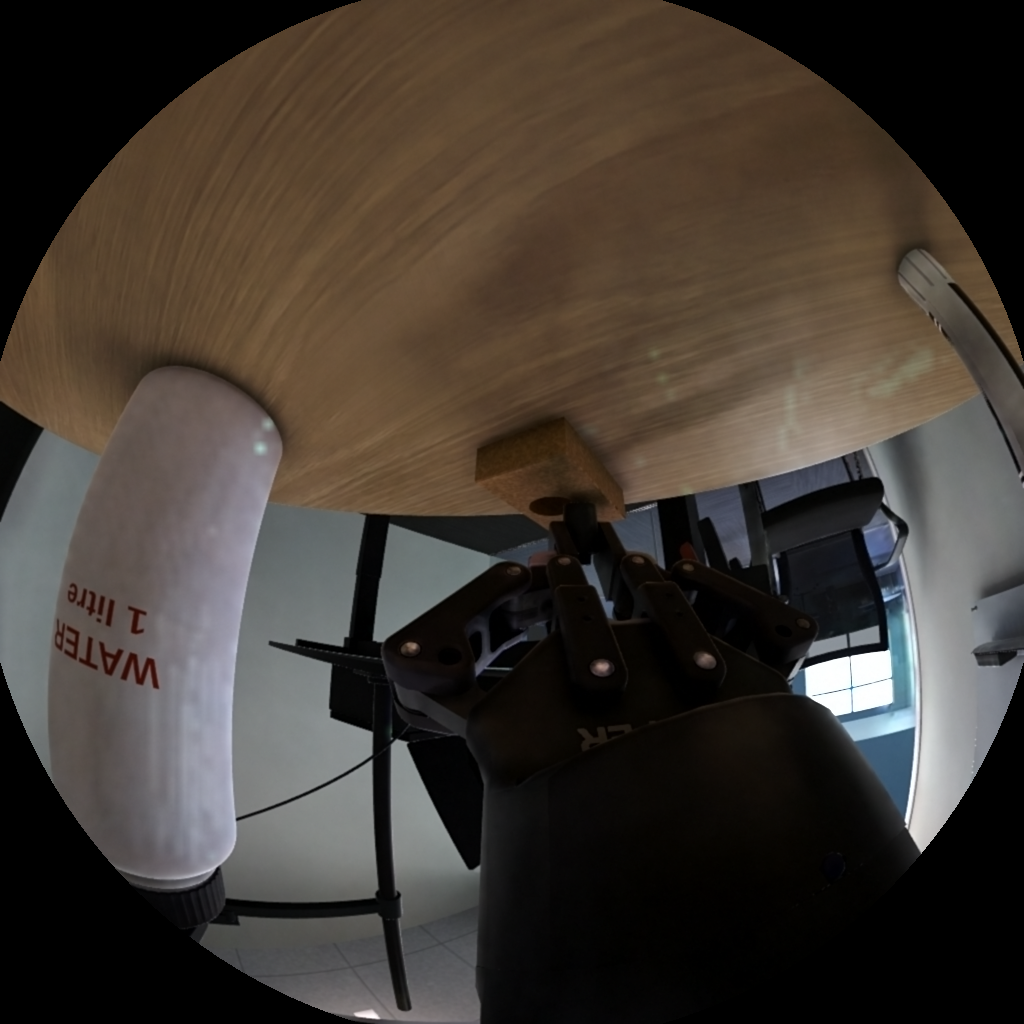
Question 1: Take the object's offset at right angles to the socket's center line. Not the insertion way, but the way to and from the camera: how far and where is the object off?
7.1 mm too close to the camera

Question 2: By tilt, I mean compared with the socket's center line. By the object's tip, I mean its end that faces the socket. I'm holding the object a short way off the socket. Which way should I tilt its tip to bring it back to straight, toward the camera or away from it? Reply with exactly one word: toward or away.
away

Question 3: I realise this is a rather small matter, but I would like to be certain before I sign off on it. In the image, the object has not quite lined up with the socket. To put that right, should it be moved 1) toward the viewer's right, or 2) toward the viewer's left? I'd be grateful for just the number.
2

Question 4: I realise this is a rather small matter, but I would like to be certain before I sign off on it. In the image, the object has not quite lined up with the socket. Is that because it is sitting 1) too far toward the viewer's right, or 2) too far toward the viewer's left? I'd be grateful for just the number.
1

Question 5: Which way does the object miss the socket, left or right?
right
